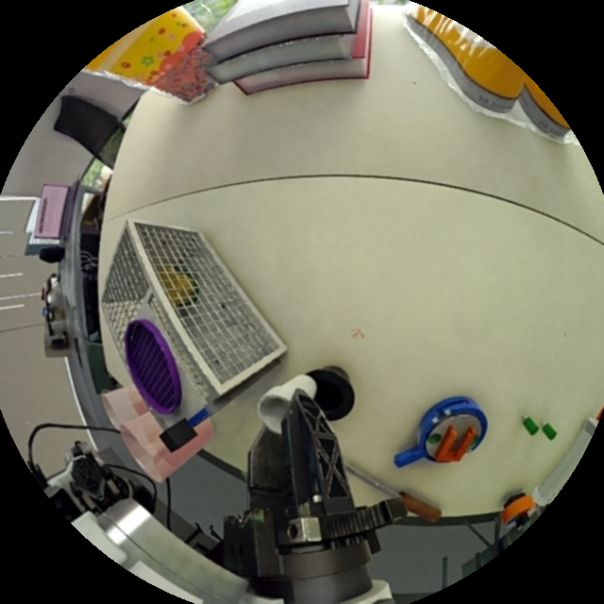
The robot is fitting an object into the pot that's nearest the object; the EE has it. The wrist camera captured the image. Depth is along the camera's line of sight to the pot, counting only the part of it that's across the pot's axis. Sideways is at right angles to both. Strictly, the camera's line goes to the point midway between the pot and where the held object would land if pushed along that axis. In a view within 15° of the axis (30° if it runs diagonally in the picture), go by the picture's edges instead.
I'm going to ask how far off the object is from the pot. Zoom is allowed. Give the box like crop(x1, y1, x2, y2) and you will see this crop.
crop(270, 300, 390, 420)
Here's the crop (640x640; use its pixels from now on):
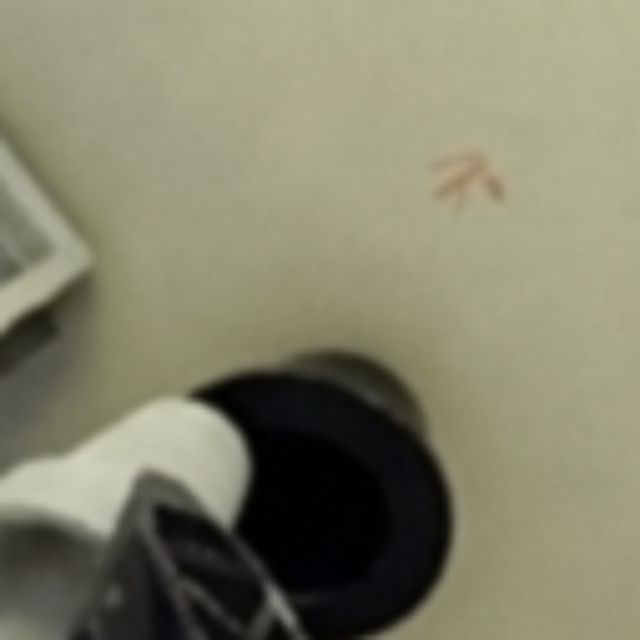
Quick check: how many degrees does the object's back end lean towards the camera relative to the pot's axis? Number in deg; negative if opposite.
-1
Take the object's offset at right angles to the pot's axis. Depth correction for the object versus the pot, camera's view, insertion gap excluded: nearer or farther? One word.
farther
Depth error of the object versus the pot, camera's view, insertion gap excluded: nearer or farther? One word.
nearer
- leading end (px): (185, 459)
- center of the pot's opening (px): (289, 519)
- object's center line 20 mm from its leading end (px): (131, 526)
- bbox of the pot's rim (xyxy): [195, 431, 388, 599]
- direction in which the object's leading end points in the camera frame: [0.36, -0.12, 0.92]
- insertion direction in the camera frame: [0.35, -0.10, 0.93]
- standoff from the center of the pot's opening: 7 mm
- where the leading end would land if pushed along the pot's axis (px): (200, 439)
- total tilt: 1°
